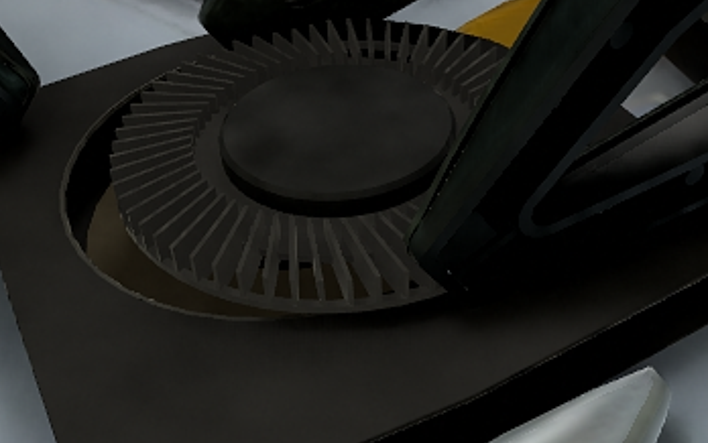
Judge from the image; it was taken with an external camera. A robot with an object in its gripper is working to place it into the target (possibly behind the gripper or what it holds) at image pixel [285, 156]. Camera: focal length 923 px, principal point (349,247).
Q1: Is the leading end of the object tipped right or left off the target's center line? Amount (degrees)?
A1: 1 degree left

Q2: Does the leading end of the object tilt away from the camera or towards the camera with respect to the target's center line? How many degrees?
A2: 1 degree towards

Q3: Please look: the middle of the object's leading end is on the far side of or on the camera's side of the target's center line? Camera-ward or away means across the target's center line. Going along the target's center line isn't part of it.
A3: Camera's side

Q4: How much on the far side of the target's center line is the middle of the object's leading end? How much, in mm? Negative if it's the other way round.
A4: -4

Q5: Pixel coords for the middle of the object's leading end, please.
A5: (339,155)

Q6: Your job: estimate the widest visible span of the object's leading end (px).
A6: 449

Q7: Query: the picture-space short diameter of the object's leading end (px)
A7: 265

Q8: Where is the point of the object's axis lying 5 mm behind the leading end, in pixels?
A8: (337,124)

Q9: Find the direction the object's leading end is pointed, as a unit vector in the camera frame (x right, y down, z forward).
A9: [0.05, 0.75, 0.66]

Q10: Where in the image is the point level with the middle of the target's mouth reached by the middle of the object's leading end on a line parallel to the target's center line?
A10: (340,168)

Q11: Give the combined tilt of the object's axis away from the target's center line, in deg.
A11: 2
